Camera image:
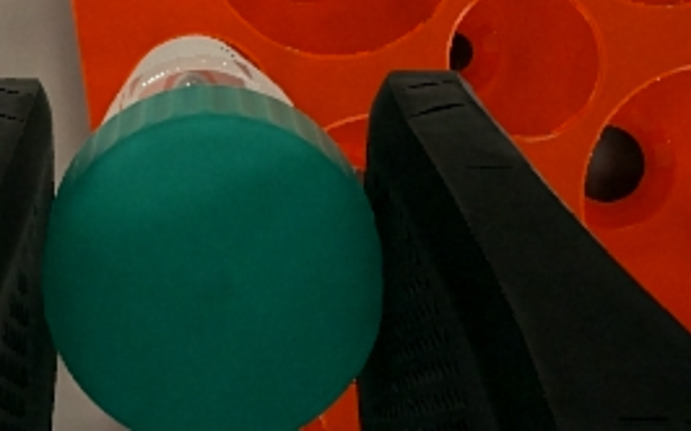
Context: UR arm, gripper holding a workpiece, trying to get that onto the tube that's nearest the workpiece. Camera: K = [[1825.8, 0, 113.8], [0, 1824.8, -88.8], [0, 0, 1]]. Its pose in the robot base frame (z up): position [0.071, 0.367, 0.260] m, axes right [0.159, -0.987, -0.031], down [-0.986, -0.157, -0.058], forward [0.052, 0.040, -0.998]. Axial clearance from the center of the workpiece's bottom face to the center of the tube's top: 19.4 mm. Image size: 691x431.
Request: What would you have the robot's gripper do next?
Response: Tilt the workpiece's rear end 7° toward the top of the picture, pivoting on its leading end. Move the workpiece 4 mm toward the top of the picture. Then guide it straight on.

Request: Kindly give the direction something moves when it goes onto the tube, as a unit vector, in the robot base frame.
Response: [0.00, 0.00, -1.00]

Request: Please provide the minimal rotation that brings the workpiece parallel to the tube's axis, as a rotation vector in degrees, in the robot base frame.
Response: [-1, 7, 0]

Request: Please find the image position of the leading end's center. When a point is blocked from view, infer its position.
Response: [209, 244]

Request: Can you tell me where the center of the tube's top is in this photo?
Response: [202, 164]

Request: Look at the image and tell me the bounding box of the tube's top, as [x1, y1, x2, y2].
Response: [94, 55, 310, 273]

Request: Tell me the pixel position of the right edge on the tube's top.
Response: [312, 164]

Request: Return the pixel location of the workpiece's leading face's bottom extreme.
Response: [210, 404]

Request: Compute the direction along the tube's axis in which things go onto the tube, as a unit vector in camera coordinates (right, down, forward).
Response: [0.03, 0.06, 1.00]

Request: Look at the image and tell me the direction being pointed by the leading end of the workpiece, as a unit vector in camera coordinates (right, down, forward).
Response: [0.03, -0.06, 1.00]

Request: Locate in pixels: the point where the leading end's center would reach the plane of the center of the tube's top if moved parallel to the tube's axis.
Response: [204, 212]
